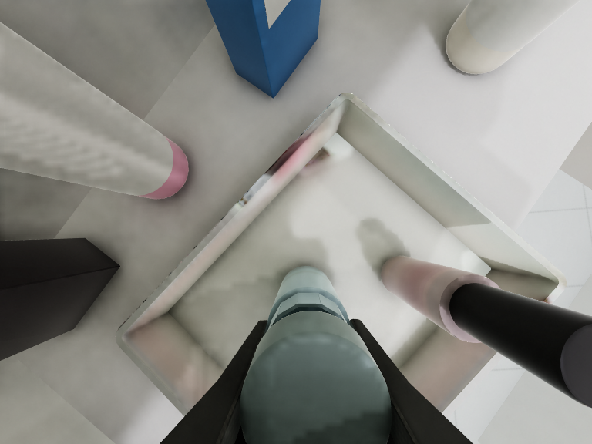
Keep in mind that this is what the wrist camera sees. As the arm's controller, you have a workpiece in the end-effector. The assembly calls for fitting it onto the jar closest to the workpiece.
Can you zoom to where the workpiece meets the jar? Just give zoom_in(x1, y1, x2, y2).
zoom_in(210, 250, 400, 440)
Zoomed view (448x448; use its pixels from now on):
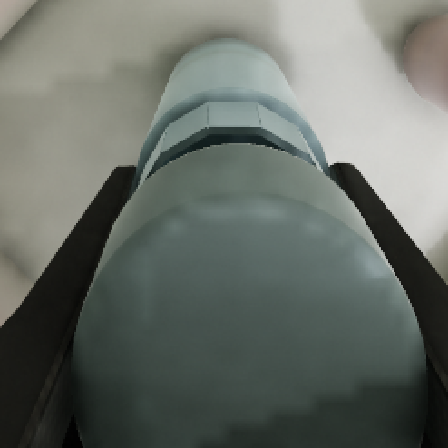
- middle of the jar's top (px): (235, 232)
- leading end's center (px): (240, 281)
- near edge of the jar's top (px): (228, 124)
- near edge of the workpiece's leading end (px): (230, 140)
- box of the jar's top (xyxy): [131, 125, 340, 341]
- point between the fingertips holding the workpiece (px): (233, 182)
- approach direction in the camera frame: [0.03, 0.05, 1.00]
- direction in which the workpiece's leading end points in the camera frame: [0.03, 0.05, 1.00]
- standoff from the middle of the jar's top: 8 mm
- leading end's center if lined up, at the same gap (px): (237, 265)
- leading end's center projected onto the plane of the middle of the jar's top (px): (237, 246)

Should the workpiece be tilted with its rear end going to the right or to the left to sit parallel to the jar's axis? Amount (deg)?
1° left

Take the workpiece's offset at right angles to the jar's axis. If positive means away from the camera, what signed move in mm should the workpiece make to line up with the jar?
-2 mm

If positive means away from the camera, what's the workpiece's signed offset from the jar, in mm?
+2 mm
